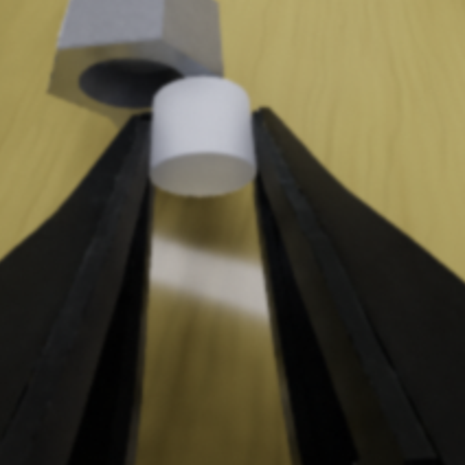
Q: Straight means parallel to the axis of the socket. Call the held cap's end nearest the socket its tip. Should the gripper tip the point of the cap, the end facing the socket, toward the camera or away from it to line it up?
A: Toward the camera
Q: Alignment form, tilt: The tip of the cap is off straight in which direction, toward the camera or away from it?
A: The tip is off straight by 6.6° away from the camera.
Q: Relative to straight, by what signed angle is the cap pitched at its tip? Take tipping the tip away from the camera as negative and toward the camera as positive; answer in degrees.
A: -6.6°
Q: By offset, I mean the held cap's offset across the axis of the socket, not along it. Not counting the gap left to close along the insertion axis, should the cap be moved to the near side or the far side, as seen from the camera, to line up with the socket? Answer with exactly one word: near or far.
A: near
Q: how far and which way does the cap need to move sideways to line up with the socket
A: 17.4 mm left
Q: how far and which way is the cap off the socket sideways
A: 17.4 mm right
